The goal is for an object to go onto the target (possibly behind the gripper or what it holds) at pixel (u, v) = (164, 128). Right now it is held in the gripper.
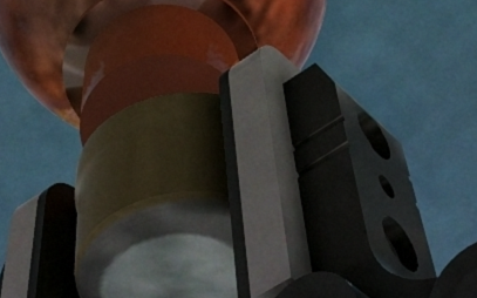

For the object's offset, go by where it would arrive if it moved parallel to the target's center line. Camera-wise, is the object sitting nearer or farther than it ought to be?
nearer
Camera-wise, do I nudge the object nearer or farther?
farther
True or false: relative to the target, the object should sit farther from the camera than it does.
True
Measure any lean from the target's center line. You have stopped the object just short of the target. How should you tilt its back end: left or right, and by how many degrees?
Right, 2°
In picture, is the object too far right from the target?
Yes
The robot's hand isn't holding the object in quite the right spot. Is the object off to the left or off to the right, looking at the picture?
It's off to the right.
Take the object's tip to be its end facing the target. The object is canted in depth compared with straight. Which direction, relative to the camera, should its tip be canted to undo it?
Away from the camera
